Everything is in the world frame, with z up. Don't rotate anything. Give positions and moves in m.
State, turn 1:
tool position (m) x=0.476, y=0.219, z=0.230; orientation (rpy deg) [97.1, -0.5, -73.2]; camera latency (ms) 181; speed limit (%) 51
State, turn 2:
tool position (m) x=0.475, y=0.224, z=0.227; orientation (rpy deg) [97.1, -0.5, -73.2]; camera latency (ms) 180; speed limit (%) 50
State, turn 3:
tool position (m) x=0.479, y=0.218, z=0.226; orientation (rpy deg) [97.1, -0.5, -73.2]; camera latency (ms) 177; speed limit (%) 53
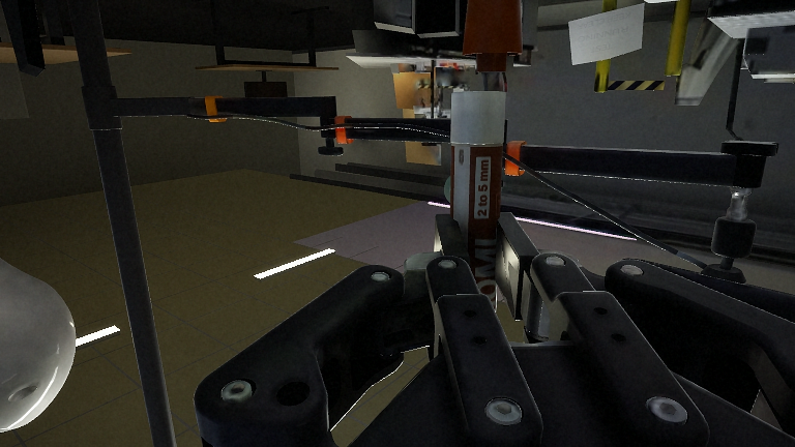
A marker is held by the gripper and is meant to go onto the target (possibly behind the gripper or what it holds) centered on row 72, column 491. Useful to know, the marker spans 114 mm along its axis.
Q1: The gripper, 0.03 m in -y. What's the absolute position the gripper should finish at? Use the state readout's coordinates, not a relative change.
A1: x=0.479, y=0.188, z=0.226

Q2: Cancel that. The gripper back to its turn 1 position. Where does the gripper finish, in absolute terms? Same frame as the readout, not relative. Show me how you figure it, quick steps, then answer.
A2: Now at x=0.479, y=0.218, z=0.226
Move by x=-0.003, y=0.001, z=0.004
x: 0.479 - 0.003 = 0.476
y: 0.218 + 0.001 = 0.219
z: 0.226 + 0.004 = 0.230
So: x=0.476, y=0.219, z=0.230
